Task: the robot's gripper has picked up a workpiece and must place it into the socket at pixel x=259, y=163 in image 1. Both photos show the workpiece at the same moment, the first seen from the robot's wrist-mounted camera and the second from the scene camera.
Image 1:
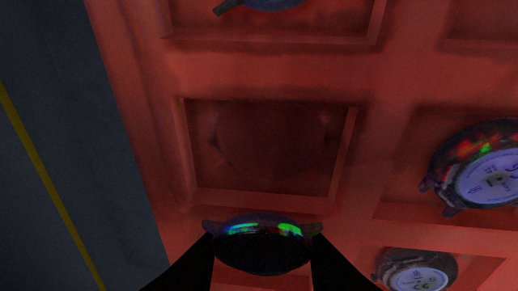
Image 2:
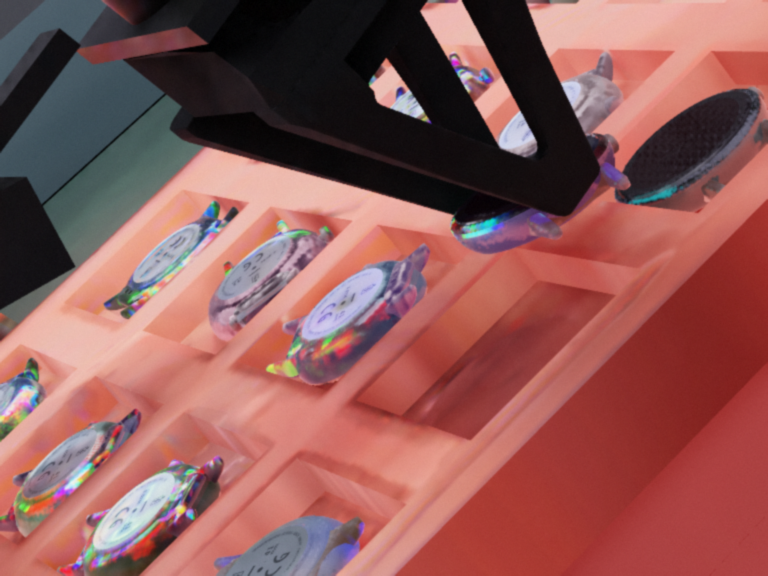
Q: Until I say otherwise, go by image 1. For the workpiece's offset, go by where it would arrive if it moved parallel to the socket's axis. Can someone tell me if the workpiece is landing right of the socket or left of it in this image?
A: It's landing right of it.
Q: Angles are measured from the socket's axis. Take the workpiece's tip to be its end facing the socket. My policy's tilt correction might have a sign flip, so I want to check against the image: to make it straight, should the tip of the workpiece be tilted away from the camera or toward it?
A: The tip should be tilted away from the camera.
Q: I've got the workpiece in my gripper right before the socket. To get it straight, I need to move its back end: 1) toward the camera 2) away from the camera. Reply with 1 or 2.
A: 1
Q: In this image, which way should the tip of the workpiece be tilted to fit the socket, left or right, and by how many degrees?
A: Right, 4 degrees
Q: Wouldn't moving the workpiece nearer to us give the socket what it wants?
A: Yes
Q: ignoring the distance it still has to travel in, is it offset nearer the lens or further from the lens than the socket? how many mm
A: further from the lens, 29.6 mm
